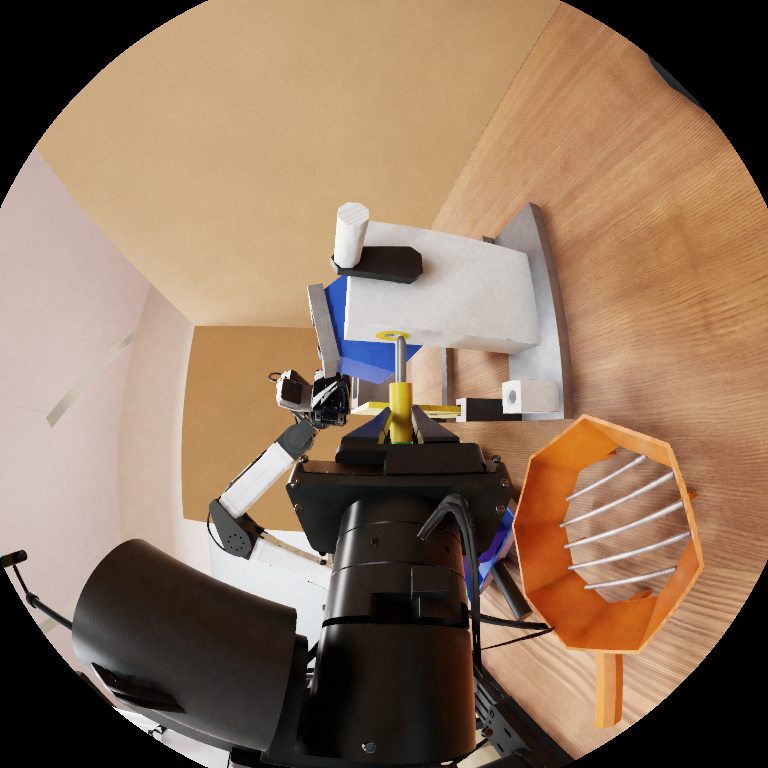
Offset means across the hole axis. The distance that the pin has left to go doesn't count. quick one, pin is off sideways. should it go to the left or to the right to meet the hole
to the left

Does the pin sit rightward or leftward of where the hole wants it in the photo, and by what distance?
Rightward, 6.1 mm

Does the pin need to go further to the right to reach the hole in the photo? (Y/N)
N
